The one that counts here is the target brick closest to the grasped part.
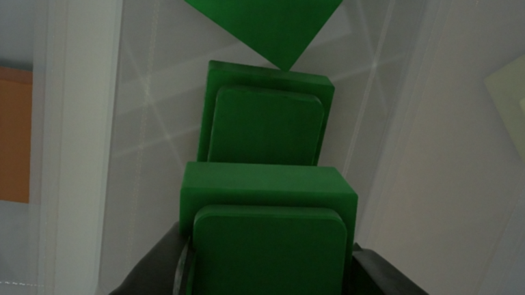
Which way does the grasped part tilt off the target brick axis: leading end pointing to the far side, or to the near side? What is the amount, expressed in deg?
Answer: Far side, 11 deg

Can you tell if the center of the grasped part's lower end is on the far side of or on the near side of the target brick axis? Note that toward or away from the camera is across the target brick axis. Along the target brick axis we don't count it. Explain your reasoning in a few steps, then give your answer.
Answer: Leading end at x=257, y=234, target brick at x=254, y=200
Gap along the axis ≈ 23.5 mm
Pushed straight on, it lands at x=249, y=183
Its miss has a component of 17.5 px to the near side
Scale that way ≈ 3.38 px/mm
Offset = 17.5 / 3.38 = 5.2 mm
Answer: Near side

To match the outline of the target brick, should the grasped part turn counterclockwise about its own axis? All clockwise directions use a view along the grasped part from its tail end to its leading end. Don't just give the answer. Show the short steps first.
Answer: Across its leading end, its midline runs from x=183, y=232 to x=330, y=236
Matched to the target brick, that would run from x=184, y=226 to x=329, y=242
So it's rolled about 5° counterclockwise
Answer: No

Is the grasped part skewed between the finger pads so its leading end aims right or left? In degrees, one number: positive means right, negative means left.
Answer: 0

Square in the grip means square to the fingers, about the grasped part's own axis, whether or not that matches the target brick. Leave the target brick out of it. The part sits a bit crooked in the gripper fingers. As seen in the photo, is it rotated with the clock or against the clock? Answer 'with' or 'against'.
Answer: against

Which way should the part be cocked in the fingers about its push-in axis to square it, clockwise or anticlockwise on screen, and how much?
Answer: clockwise, 5°

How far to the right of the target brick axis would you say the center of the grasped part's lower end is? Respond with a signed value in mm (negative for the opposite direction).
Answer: -0.4
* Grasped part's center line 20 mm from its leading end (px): x=265, y=276
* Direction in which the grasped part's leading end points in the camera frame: [-0.08, -0.23, 0.97]
